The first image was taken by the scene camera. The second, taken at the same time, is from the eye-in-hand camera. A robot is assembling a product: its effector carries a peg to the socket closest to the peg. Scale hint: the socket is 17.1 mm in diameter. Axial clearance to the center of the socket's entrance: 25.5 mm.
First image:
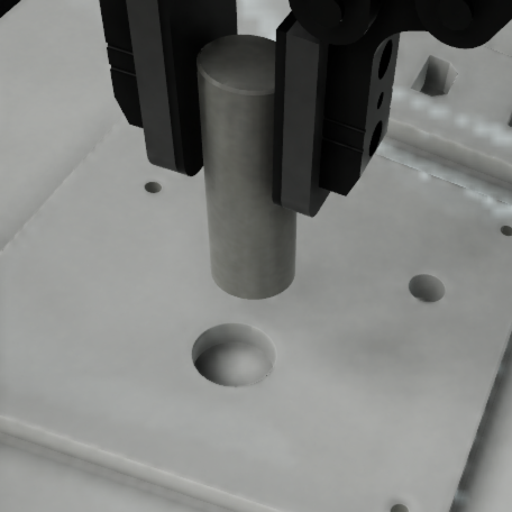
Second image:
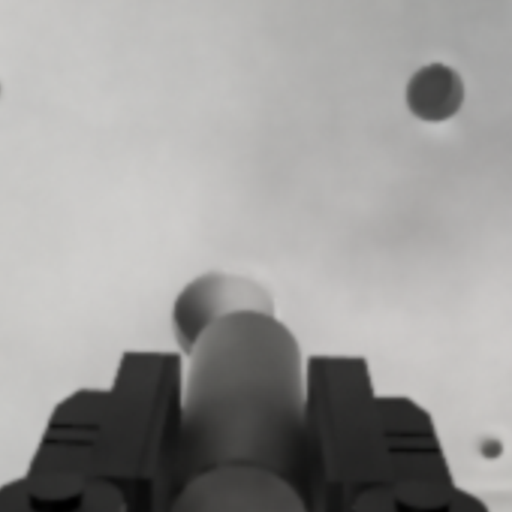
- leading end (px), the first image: (253, 271)
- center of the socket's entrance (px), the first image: (234, 353)
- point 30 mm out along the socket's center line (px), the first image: (238, 262)
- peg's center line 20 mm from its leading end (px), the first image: (252, 197)
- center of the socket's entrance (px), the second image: (225, 320)
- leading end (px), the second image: (245, 362)
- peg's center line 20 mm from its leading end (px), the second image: (243, 418)
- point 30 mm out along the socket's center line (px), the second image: (232, 393)
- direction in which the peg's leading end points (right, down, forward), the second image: [0.01, -0.29, 0.96]
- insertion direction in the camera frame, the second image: [-0.05, -0.30, 0.95]
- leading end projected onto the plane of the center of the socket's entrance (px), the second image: (238, 303)
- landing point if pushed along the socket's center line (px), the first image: (249, 347)

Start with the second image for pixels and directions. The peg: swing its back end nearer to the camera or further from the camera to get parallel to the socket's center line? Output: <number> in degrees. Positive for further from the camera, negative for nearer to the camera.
1.1

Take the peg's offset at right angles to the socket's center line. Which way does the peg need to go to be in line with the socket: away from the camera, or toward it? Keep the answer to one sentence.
It needs to go away from the camera.

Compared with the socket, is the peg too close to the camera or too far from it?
Too close

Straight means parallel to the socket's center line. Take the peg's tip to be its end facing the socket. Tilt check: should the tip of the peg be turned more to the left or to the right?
left

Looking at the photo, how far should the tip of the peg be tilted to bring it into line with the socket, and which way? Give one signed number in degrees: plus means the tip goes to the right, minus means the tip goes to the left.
-3.5°

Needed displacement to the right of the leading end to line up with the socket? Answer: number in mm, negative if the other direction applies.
-2.3

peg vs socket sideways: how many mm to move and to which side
2.3 mm, left
